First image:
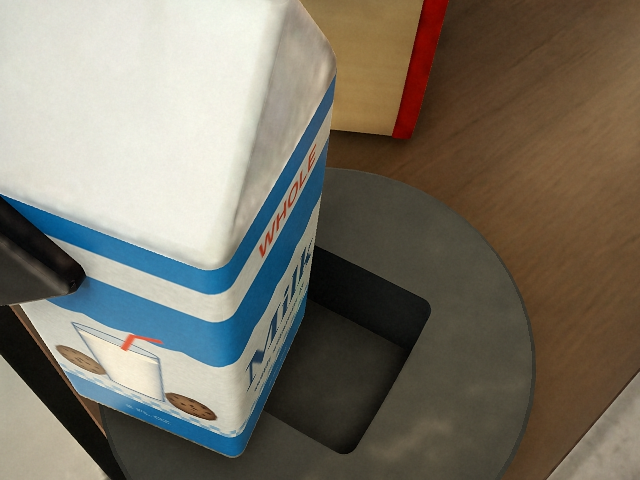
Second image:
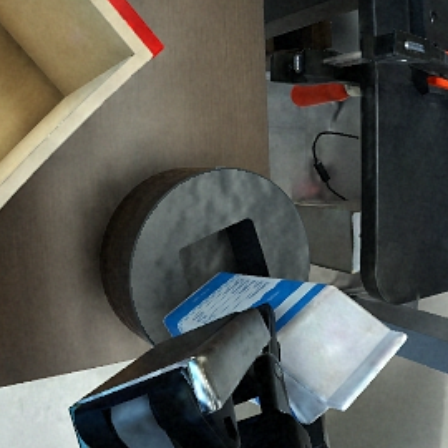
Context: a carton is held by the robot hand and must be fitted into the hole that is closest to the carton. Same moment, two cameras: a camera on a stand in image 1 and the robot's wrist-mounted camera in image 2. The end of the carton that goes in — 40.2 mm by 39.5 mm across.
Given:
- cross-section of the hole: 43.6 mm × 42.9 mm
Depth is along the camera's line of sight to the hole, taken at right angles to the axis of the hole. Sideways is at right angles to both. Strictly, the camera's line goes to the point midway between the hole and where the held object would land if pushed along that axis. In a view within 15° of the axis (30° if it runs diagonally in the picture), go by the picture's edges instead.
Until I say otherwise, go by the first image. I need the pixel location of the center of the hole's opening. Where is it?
(314, 333)
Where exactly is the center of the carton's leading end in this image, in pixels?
(196, 350)
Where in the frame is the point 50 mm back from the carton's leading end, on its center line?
(172, 221)
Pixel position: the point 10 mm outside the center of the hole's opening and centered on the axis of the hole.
(312, 314)
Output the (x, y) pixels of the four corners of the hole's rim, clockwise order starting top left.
(285, 230), (438, 304), (349, 461), (185, 363)
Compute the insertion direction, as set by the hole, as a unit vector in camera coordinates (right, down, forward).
[0.03, 0.55, 0.83]
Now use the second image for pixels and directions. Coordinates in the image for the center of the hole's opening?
(228, 272)
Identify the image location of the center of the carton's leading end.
(210, 325)
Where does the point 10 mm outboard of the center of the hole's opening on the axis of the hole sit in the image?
(238, 275)
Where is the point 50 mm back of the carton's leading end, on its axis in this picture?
(273, 342)
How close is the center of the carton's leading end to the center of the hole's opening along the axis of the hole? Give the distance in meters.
0.0042 m
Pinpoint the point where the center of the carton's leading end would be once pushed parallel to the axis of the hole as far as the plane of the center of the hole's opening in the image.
(206, 323)
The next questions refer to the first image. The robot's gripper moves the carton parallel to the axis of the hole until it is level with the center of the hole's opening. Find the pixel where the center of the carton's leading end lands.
(199, 358)
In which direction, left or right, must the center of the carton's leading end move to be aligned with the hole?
Right
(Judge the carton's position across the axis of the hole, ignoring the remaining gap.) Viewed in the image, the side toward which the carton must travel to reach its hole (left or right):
Right
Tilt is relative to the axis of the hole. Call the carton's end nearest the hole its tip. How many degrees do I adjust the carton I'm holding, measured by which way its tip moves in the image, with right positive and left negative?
6°
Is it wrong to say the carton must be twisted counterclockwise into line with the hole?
Yes
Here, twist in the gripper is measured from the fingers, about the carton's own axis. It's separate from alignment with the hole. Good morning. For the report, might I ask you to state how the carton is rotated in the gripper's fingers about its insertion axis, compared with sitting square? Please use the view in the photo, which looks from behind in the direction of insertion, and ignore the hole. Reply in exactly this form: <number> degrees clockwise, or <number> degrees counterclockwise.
2 degrees clockwise
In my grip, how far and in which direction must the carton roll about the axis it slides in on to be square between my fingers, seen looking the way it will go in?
2° counterclockwise
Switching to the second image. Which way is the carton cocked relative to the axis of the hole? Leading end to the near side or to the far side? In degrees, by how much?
Near side, 1°
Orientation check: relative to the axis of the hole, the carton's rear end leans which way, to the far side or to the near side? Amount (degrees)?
Far side, 1°
